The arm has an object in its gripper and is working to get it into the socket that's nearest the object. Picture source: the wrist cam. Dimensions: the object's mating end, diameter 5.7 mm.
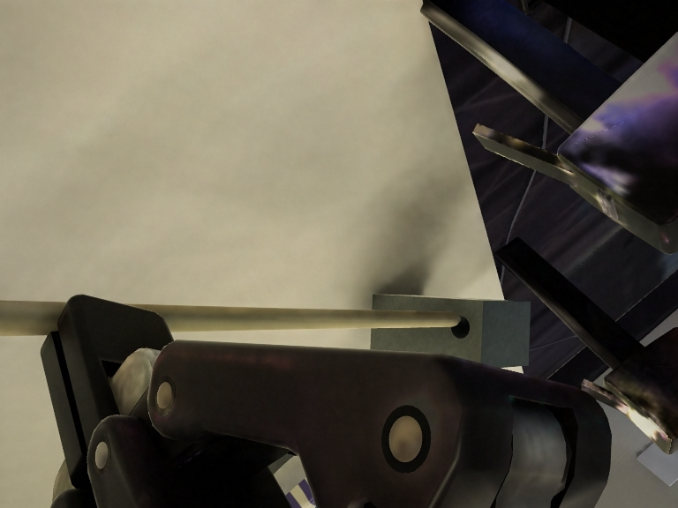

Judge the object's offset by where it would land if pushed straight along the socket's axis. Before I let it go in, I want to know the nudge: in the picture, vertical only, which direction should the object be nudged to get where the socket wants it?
Down

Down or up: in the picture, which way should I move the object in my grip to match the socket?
down

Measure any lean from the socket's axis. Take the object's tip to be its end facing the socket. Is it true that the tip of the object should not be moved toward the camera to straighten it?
No

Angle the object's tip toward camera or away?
toward
